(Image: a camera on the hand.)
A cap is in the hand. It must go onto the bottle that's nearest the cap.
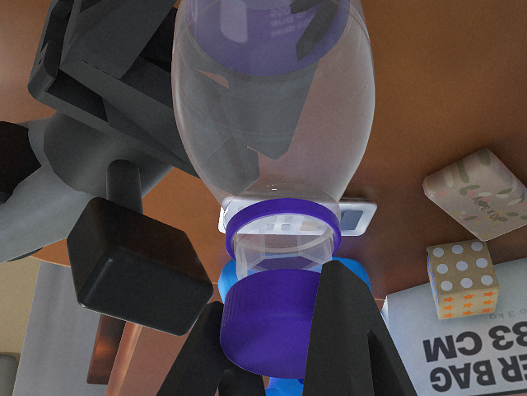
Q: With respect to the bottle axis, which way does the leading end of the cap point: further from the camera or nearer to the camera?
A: further

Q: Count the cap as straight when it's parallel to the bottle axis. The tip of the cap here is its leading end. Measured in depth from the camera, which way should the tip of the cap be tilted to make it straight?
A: Toward the camera

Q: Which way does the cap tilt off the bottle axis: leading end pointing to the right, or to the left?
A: right

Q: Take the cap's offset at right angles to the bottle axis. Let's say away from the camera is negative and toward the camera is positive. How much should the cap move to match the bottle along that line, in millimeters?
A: -4.4 mm

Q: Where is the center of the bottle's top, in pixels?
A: (286, 279)

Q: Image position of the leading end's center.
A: (290, 305)

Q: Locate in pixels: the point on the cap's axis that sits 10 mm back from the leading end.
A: (289, 345)

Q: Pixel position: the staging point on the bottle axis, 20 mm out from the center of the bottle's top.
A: (291, 359)

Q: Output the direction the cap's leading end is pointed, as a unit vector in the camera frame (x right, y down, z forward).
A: [0.04, -0.75, 0.66]

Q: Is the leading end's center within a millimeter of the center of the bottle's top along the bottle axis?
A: no

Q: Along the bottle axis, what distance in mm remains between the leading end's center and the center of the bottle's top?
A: 9.0 mm

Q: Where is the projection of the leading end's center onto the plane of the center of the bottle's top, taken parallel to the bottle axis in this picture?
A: (287, 270)

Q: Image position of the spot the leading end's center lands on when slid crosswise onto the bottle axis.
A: (288, 313)
